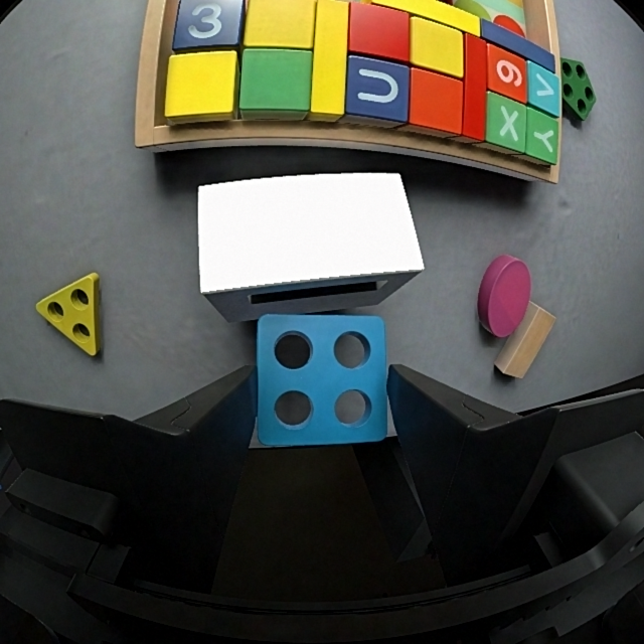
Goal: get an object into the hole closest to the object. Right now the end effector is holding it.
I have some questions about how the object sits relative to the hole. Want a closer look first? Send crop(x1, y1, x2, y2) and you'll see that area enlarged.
crop(140, 230, 430, 520)
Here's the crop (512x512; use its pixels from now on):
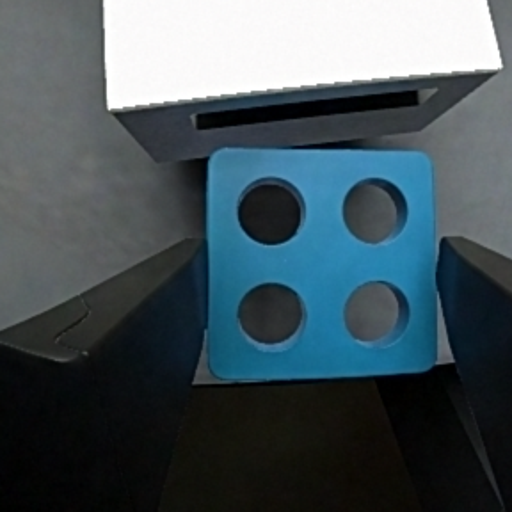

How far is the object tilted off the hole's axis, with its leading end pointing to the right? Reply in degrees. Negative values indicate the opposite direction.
8

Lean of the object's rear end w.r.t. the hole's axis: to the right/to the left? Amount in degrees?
8° left

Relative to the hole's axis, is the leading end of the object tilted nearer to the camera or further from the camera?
further

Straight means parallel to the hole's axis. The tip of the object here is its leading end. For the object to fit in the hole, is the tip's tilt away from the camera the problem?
Yes

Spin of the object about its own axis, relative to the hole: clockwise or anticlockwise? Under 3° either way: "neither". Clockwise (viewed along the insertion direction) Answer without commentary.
neither

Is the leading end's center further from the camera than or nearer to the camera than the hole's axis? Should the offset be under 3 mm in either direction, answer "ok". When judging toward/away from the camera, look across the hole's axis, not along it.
ok

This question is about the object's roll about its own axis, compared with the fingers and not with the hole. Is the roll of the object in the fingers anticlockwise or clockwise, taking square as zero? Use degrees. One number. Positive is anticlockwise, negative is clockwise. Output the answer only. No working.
-6

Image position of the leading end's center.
[320, 153]

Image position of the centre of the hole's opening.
[315, 109]

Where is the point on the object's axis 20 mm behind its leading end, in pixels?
[321, 253]

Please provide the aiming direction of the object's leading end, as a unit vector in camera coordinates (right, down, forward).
[-0.01, -0.98, 0.18]

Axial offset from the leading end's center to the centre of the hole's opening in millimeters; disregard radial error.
9 mm

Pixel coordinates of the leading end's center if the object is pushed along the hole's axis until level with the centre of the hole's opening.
[314, 109]

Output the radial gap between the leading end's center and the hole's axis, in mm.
0
